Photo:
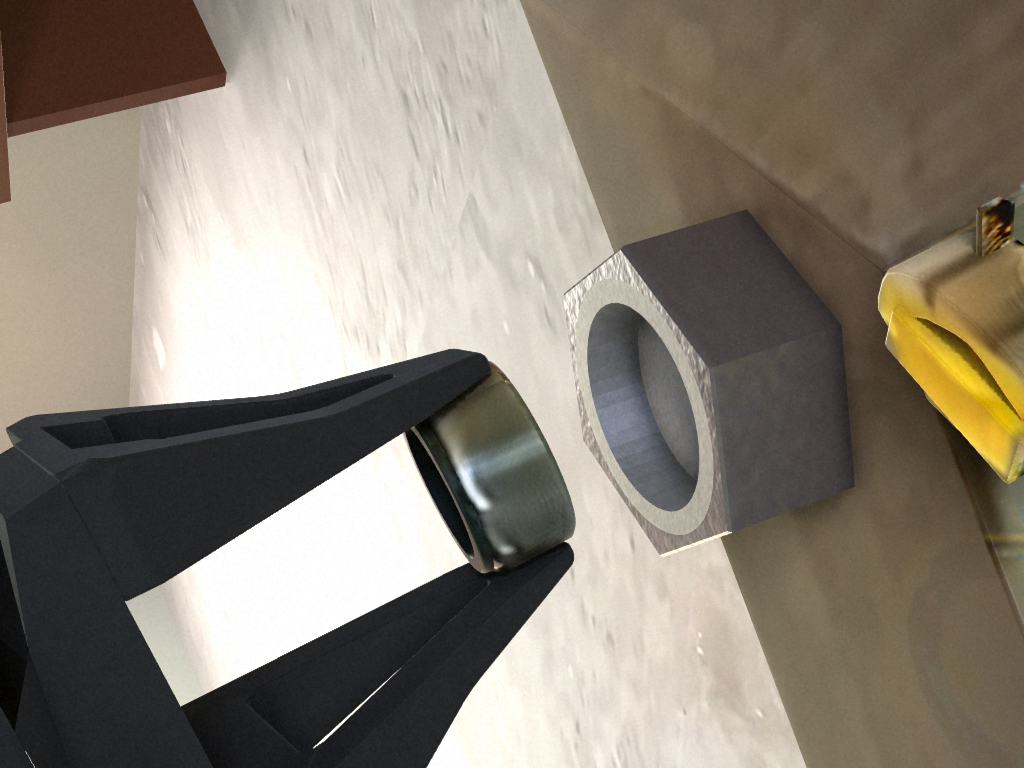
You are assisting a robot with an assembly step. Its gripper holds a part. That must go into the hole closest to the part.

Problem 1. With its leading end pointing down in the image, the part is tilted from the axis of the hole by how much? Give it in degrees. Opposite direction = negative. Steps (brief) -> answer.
Leading end at (529, 445)
10 mm back along its center line: (479, 471)
If it were straight, that would be at (478, 462)
The difference has a component of 8.5 px down in the image
At about 5.74 px/mm, that's 8.5 / 5.74 = 1.5 mm
Its rear end leans asin(1.5 / 10) = 9° that way, so its leading end points up in the image
=> -9
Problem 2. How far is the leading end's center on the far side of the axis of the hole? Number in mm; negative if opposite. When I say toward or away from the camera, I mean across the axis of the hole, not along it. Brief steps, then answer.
Leading end at (529, 445), hole at (640, 407)
Gap along the axis ≈ 17.8 mm
Pushed straight in, it lands at (616, 416)
Its miss has a component of 25.4 px away from the camera
Scale that way ≈ 2.36 px/mm
Offset = 25.4 / 2.36 = 10.8 mm
=> 10.8
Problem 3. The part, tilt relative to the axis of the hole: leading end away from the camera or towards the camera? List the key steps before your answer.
Leading end at (529, 445)
10 mm back along its center line: (479, 471)
If it were straight, that would be at (478, 462)
The difference has a component of 3.7 px away from the camera
At about 1.93 px/mm, that's 3.7 / 1.93 = 1.9 mm
Its rear end leans asin(1.9 / 10) = 11° that way, so its leading end points towards the camera
=> towards
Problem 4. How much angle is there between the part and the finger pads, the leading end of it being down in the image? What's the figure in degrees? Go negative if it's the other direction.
0
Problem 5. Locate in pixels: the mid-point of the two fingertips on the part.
(519, 452)
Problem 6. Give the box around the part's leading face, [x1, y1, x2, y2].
[481, 356, 578, 535]
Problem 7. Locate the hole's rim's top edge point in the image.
(605, 304)
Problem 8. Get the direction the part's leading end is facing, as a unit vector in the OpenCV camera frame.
[0.88, -0.44, 0.18]
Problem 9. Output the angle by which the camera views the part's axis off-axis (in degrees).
80°
